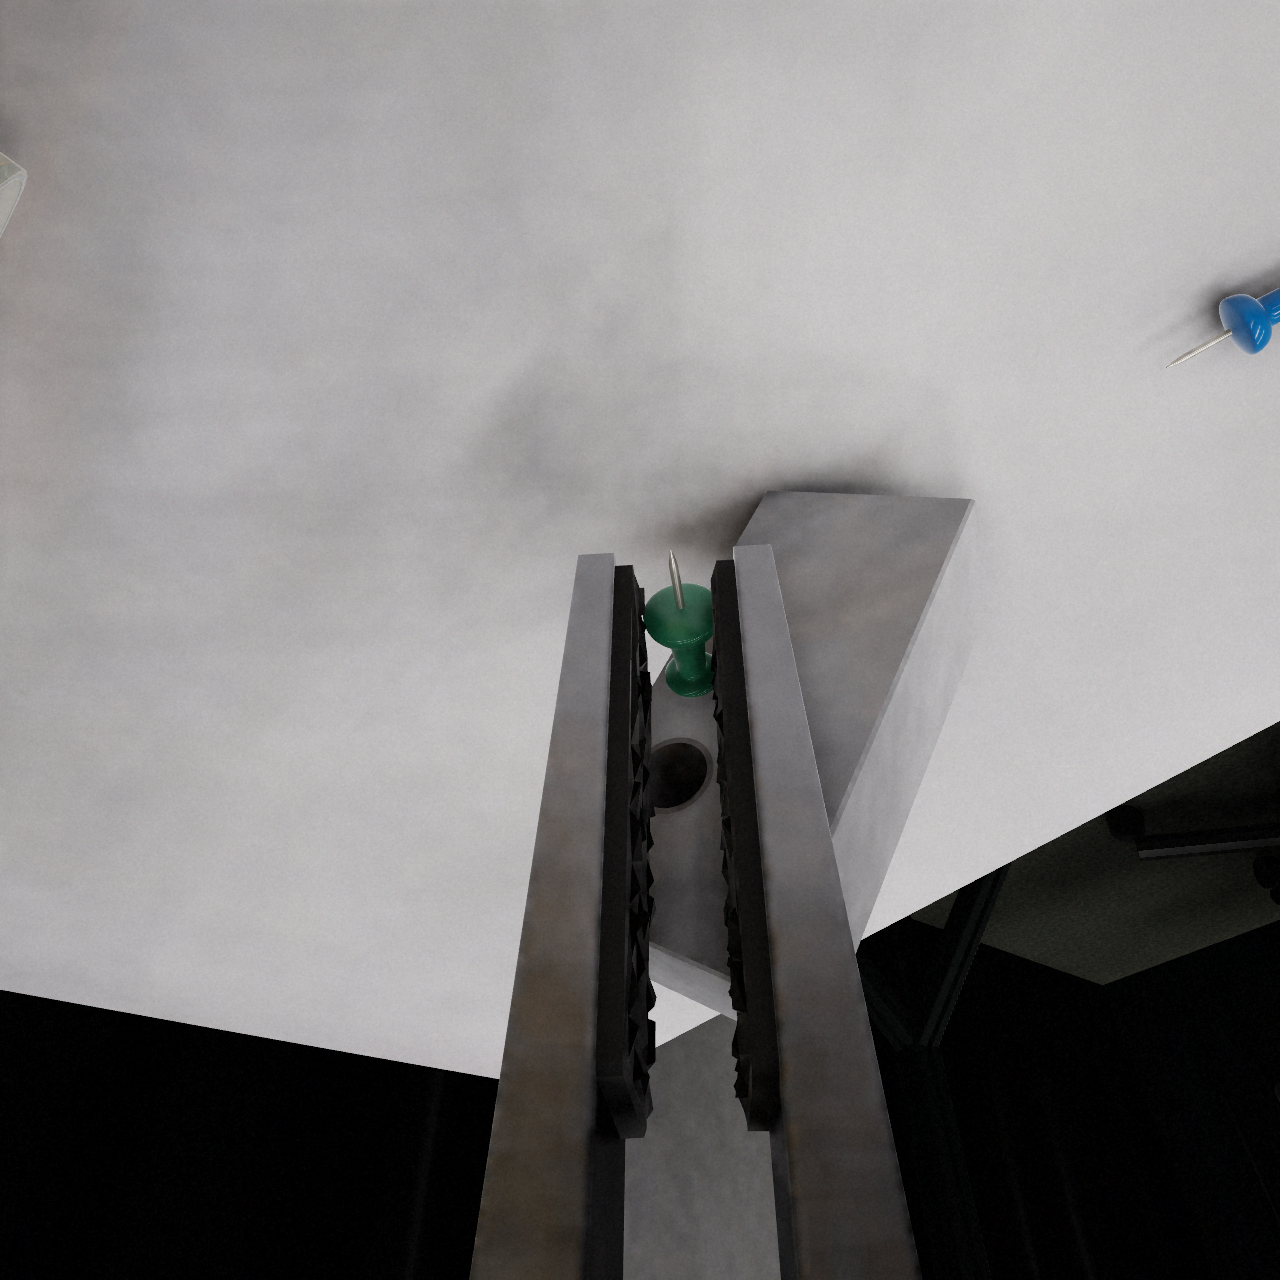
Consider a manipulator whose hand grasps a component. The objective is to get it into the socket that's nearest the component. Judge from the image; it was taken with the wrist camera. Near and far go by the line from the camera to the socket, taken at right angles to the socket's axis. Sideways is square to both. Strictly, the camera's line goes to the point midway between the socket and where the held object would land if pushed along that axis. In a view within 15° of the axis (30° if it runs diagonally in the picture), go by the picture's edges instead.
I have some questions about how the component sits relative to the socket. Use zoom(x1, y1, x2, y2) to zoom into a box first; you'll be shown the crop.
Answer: zoom(490, 490, 940, 940)
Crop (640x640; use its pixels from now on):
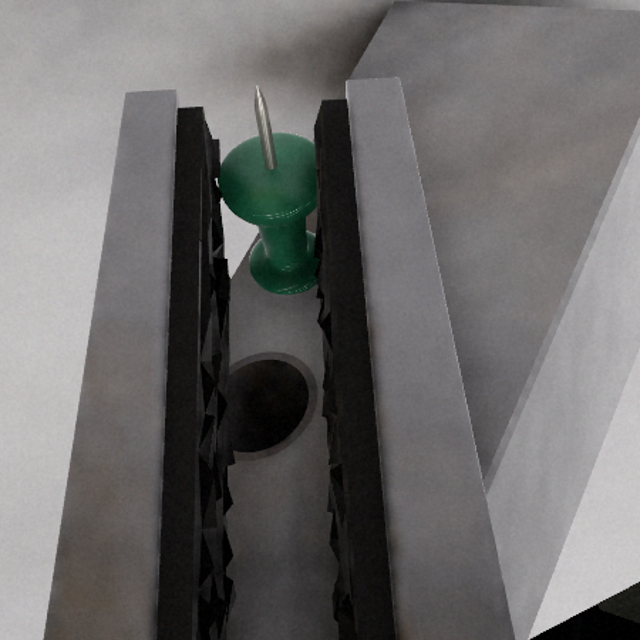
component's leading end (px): [289, 263]
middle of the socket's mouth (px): [258, 404]
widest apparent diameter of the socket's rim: 108 px
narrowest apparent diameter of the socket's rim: 84 px
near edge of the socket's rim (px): [280, 442]
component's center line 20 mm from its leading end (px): [259, 104]
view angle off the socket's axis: 39°
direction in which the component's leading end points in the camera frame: [0.16, 0.63, 0.76]
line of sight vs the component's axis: 37°
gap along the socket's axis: 14.8 mm
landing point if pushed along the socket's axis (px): [342, 356]
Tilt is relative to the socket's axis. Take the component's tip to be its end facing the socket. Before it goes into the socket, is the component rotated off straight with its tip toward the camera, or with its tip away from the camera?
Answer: It's rotated with its tip away from the camera.
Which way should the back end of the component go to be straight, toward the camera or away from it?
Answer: Away from the camera, by 9°.
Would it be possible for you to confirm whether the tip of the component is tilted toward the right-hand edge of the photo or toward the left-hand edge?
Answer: It is tilted toward the left-hand edge.
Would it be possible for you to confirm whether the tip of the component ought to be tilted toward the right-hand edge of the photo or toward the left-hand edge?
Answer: It ought to be tilted toward the right-hand edge.
